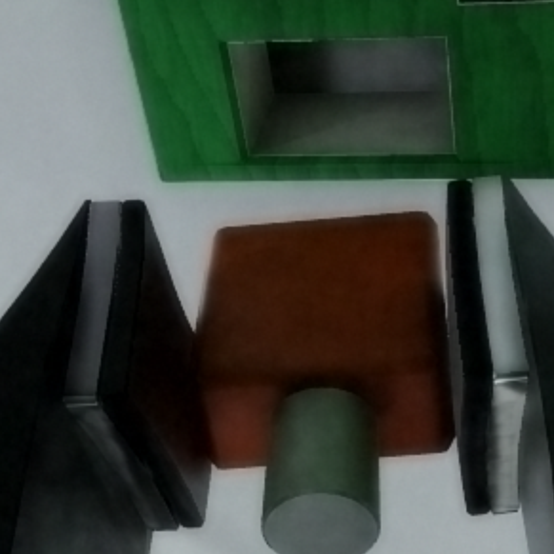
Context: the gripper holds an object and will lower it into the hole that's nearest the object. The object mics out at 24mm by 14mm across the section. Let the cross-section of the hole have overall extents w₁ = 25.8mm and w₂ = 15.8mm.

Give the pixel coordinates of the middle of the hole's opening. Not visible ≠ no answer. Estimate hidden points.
(342, 102)
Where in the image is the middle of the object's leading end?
(329, 259)
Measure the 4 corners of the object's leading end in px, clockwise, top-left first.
(213, 220), (431, 202), (439, 296), (233, 313)
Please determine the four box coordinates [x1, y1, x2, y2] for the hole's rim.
[222, 37, 457, 161]
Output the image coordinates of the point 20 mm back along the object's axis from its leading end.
(325, 393)
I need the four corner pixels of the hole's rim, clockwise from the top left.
(222, 43), (448, 37), (457, 159), (245, 161)
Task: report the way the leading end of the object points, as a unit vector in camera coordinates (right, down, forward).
[-0.02, -0.57, 0.82]
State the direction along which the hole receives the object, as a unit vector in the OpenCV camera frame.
[0.13, -0.56, 0.82]
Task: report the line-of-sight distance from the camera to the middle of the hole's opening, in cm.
14.4 cm
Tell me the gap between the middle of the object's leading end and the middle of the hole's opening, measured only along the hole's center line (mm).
21.1
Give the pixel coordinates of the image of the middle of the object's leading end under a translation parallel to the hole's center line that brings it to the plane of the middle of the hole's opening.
(357, 153)
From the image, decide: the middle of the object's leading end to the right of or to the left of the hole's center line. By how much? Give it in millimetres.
3.5 mm right
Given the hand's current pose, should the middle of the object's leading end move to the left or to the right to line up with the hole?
left
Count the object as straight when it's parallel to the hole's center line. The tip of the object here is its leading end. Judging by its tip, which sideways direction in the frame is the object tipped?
Left
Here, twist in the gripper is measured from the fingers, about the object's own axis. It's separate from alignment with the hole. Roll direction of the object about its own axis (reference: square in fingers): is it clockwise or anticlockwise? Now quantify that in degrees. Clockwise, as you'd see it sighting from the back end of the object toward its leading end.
1° anticlockwise
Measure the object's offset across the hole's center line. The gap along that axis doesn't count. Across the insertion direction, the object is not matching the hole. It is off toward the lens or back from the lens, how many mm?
Back from the lens, 6.4 mm.
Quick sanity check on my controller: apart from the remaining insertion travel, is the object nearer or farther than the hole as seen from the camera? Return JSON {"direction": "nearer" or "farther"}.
{"direction": "farther"}
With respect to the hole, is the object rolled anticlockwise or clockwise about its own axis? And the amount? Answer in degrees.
0°
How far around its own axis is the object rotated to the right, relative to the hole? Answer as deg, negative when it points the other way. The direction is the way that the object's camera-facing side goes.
0
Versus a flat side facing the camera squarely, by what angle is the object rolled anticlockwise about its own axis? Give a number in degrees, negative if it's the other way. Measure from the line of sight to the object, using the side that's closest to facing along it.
8
